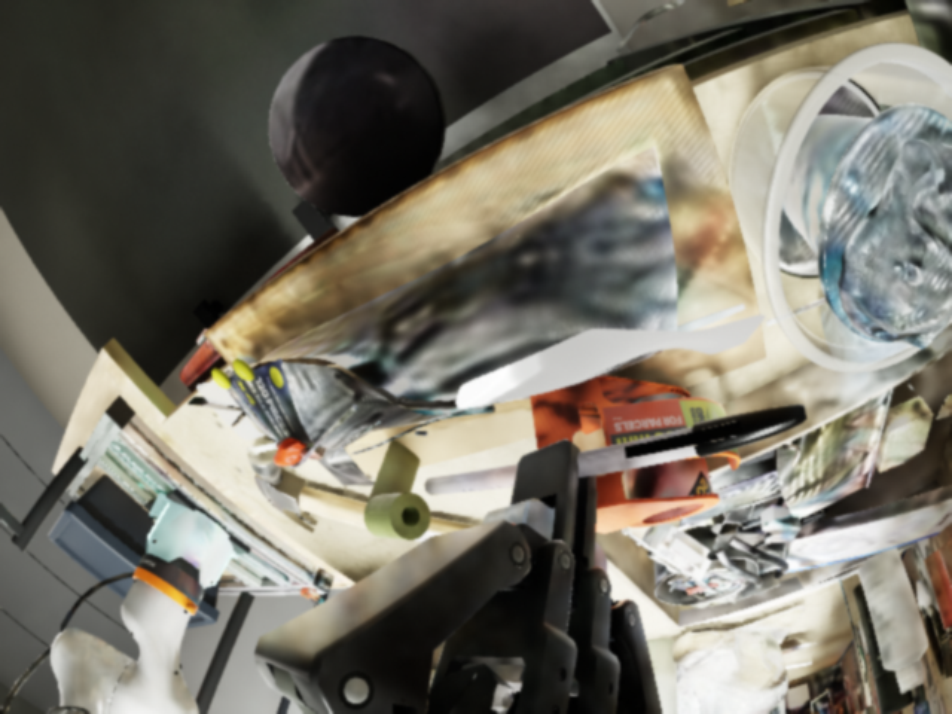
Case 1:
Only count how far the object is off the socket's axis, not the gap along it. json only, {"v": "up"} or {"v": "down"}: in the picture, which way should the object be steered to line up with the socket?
{"v": "down"}

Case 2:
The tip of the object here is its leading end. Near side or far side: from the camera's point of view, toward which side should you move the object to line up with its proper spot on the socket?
Near side

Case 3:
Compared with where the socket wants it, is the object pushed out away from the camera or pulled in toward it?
Pushed out
